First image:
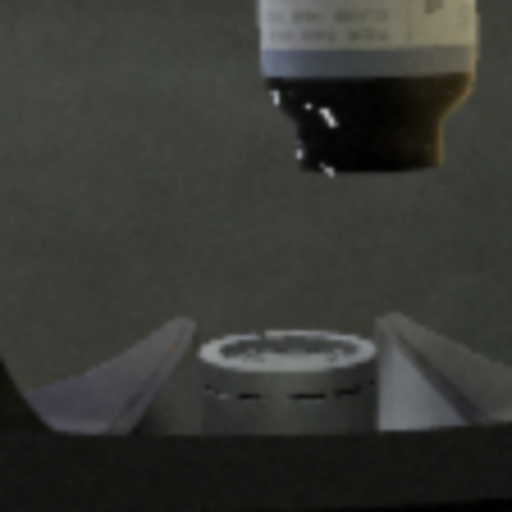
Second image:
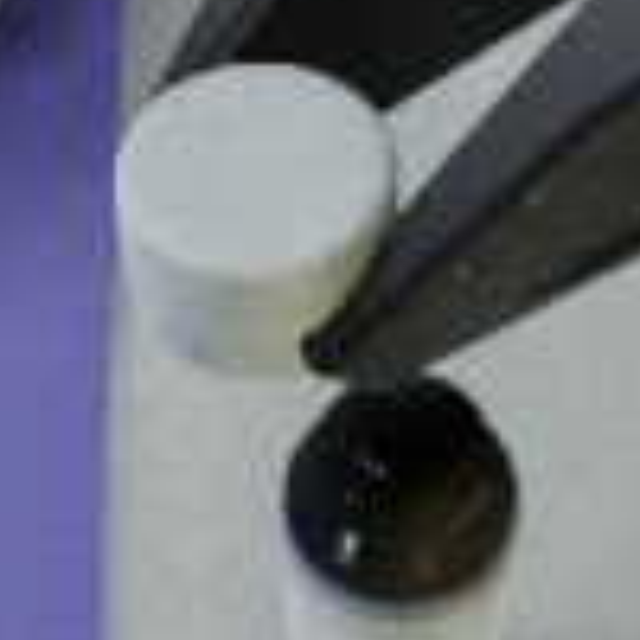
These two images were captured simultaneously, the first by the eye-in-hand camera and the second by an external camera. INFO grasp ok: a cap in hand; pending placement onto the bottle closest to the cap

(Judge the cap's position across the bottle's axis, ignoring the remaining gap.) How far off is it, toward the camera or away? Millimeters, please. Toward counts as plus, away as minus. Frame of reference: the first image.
-7.7 mm

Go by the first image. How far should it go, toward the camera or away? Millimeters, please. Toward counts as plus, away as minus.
+7.7 mm

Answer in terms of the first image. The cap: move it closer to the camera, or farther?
Closer

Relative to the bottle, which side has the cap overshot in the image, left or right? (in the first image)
Left

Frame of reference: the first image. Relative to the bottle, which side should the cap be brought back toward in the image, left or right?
Right

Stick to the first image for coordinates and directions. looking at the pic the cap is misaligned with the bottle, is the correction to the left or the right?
to the right
